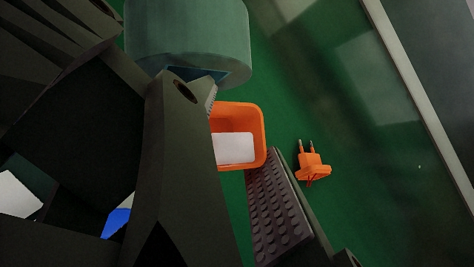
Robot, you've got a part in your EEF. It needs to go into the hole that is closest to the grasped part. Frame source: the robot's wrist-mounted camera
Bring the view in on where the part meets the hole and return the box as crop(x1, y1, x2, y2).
crop(130, 0, 330, 200)
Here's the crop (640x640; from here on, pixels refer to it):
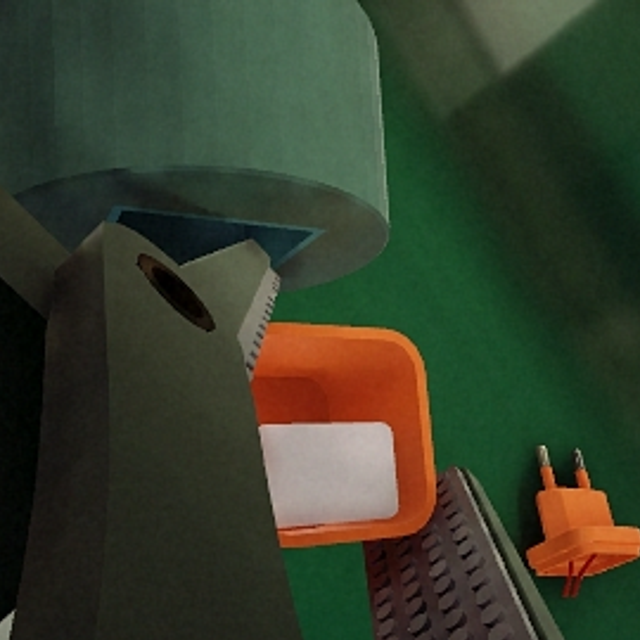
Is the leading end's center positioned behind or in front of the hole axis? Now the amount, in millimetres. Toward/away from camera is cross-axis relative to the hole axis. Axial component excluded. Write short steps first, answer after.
Leading end at x=287, y=349, hole at x=196, y=251
Gap along the axis ≈ 21.9 mm
Pushed straight in, it lands at x=280, y=224
Its miss has a component of 25.4 px toward the viewer
Scale that way ≈ 1.86 px/mm
Offset = 25.4 / 1.86 = 13.7 mm
So: 13.7 mm in front
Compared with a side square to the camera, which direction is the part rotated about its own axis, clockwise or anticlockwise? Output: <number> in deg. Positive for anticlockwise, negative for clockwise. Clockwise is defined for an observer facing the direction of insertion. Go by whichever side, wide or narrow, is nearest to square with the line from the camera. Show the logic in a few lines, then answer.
Across its leading end, its midline runs from x=211, y=346 to x=356, y=352
Square to the camera, that would run from x=206, y=355 to x=368, y=344
So it's rolled about 27° clockwise
So: -27
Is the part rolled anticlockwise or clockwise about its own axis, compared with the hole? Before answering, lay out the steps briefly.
Across its leading end, its midline runs from x=211, y=346 to x=356, y=352
Matched to the hole, that would run from x=209, y=347 to x=358, y=351
So it's rolled about 3° clockwise
So: Clockwise
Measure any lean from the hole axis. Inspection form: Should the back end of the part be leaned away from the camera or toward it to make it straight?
The back end should be leaned 2° away from the camera.
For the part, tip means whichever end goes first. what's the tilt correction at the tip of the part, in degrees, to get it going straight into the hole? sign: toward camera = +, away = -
+2°
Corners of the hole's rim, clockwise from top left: x=122, y=209, x=314, y=231, x=250, y=281, x=89, y=269
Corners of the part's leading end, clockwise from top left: x=180, y=367, x=249, y=320, x=407, y=330, x=315, y=370
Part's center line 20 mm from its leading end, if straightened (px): x=294, y=466
